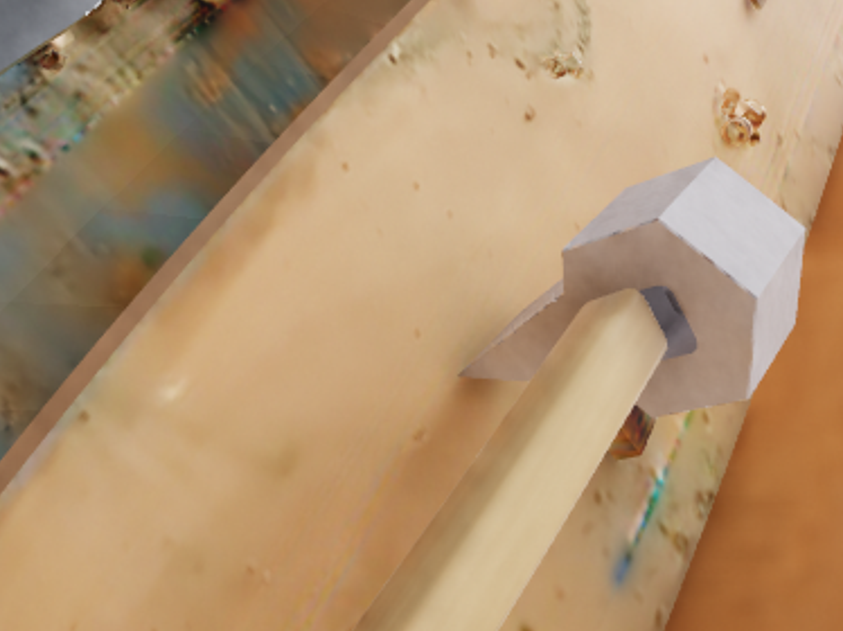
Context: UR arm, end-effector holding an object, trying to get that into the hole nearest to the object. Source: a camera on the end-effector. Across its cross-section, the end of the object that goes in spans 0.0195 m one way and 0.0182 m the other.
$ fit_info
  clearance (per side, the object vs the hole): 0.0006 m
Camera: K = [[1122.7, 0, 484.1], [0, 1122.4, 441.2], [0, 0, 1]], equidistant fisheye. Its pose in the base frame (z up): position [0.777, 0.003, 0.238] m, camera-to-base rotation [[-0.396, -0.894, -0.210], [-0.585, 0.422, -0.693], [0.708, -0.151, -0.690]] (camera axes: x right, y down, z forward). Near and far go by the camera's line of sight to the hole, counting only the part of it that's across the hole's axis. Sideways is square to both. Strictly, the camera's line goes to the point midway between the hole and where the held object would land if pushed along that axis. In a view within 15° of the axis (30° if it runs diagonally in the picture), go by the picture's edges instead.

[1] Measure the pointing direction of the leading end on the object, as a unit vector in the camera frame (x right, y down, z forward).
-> [0.41, -0.57, 0.71]

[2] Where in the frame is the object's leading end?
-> (628, 322)

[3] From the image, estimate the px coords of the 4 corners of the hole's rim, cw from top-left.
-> (607, 299), (667, 282), (702, 351), (642, 364)

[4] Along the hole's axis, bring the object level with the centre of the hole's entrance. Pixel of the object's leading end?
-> (642, 305)

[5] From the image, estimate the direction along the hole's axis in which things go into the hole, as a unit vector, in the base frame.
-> [0.17, -0.99, 0.00]

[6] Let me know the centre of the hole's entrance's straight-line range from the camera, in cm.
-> 29.4 cm

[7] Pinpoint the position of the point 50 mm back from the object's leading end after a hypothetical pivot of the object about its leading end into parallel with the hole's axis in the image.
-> (534, 433)

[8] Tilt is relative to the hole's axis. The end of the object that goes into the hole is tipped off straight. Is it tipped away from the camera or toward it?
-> away

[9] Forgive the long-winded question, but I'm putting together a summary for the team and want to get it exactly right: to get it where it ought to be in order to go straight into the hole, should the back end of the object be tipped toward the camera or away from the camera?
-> Away

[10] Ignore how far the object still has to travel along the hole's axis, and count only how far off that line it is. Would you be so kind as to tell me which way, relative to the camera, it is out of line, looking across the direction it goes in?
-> Toward the camera

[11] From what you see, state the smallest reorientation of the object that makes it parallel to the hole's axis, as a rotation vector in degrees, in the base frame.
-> [-7, -1, -1]

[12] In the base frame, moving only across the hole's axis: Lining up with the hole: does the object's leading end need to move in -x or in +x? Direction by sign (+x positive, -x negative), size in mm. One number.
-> -6

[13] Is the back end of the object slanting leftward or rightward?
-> It slants rightward.

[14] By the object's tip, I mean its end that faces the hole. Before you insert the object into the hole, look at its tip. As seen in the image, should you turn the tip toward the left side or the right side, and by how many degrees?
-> The right side, 4 degrees

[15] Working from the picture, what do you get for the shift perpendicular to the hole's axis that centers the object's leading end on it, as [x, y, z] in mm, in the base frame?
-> [-6.2, -1.1, 0.6]

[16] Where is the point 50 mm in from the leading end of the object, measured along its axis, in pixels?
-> (556, 432)

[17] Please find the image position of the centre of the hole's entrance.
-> (654, 324)

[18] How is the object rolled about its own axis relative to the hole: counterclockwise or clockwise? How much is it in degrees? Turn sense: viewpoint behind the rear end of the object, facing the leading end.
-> 0°

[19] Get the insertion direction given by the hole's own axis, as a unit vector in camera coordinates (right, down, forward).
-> [0.51, -0.57, 0.65]
